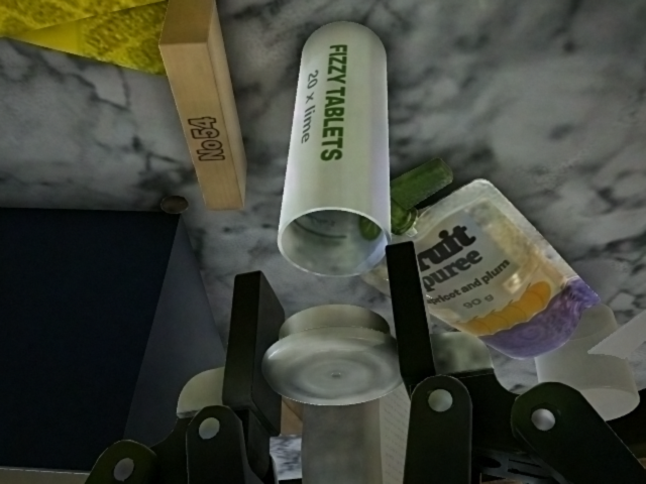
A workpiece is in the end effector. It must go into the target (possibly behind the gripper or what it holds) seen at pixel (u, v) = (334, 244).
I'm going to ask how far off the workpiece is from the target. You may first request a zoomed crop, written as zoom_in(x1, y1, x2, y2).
zoom_in(210, 130, 470, 390)
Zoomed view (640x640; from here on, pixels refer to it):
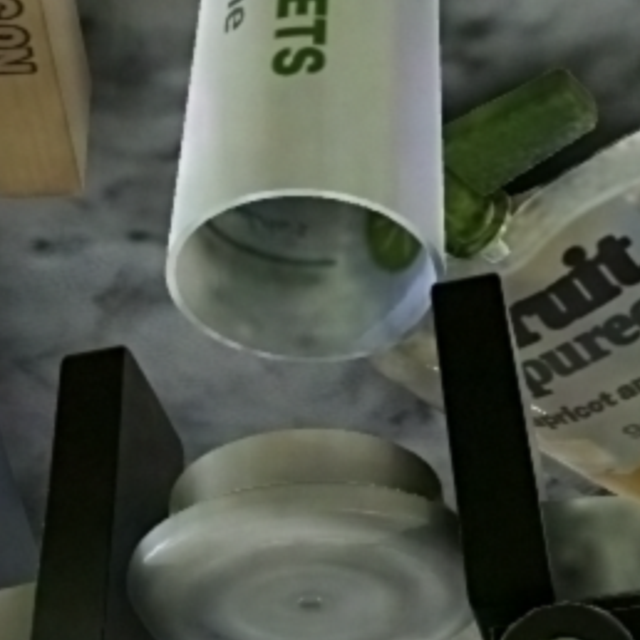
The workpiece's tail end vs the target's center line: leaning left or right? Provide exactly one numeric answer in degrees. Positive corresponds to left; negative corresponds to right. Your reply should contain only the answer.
-4
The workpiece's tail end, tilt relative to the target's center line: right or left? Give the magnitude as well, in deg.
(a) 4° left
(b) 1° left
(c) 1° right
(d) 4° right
d
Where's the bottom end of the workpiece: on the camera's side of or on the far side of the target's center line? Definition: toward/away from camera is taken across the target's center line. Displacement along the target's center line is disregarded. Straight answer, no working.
Far side
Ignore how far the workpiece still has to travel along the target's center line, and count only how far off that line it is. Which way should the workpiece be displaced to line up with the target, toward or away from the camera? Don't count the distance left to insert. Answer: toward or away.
toward
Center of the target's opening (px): (305, 281)
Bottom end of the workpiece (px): (306, 504)
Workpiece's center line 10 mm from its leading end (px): (310, 594)
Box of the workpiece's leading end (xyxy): [170, 428, 442, 569]
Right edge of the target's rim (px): (437, 287)
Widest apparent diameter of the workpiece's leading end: 272 px
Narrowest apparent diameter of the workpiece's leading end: 140 px
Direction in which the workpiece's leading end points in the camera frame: [-0.02, -0.77, 0.63]
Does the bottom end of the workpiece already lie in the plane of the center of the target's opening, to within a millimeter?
No
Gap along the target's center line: 22.9 mm
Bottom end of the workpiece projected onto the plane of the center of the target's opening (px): (314, 320)
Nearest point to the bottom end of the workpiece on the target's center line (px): (296, 468)
